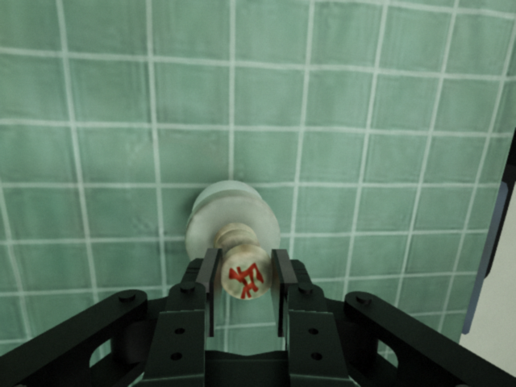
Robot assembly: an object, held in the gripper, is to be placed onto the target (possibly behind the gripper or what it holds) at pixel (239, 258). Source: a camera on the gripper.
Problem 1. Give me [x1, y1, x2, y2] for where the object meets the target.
[200, 200, 300, 300]
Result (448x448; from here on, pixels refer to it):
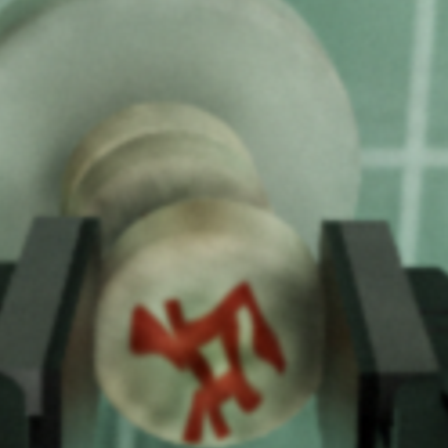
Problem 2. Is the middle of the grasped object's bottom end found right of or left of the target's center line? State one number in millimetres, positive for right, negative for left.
+2.9
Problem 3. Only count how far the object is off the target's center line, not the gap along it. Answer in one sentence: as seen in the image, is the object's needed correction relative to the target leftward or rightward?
Its needed correction is leftward.
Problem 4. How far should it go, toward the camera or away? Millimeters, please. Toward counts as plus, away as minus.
-1.0 mm
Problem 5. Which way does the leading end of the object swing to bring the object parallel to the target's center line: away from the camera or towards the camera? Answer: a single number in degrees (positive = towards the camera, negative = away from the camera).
+1
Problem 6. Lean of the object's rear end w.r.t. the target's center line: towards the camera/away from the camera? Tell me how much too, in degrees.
Towards, 1°
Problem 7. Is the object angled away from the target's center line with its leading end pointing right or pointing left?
Right
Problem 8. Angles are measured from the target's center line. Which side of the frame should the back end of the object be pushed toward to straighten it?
Right
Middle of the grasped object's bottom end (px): (209, 297)
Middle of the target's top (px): (175, 261)
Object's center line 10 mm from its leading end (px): (209, 348)
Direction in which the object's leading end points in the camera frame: [-0.03, -0.30, 0.95]
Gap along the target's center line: 11.3 mm
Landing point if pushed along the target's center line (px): (198, 247)
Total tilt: 7°
